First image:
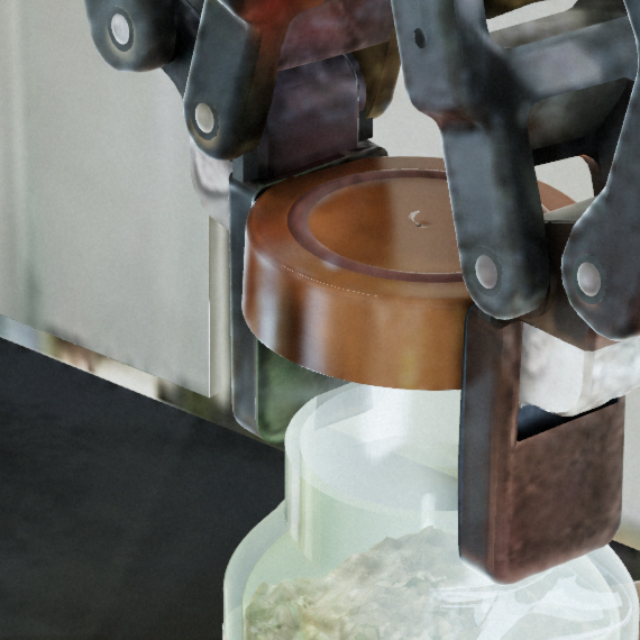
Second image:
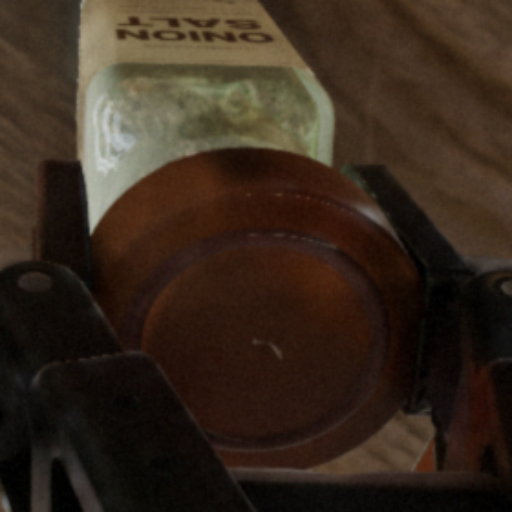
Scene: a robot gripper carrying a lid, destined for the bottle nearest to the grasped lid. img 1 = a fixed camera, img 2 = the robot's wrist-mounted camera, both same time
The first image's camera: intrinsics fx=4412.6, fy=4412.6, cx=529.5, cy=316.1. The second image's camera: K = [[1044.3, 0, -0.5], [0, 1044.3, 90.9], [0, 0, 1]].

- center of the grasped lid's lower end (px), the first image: (418, 312)
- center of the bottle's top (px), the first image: (433, 441)
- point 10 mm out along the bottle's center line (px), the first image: (435, 374)
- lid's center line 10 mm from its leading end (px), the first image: (422, 240)
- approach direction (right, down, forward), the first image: [-0.03, 0.88, 0.48]
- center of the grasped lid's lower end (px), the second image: (238, 292)
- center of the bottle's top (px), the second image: (221, 249)
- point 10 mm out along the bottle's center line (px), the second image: (231, 279)
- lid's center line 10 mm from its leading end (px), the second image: (251, 335)
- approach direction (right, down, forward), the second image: [0.06, -0.31, 0.95]
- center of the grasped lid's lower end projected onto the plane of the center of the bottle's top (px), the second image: (217, 228)
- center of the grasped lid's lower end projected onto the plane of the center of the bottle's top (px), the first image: (416, 453)
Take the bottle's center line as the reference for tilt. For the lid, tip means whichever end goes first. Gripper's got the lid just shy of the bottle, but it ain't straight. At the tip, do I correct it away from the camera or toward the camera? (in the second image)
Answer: Away
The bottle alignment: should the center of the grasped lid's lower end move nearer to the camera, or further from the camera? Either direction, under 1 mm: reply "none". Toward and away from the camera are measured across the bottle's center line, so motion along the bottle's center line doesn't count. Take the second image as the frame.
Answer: further
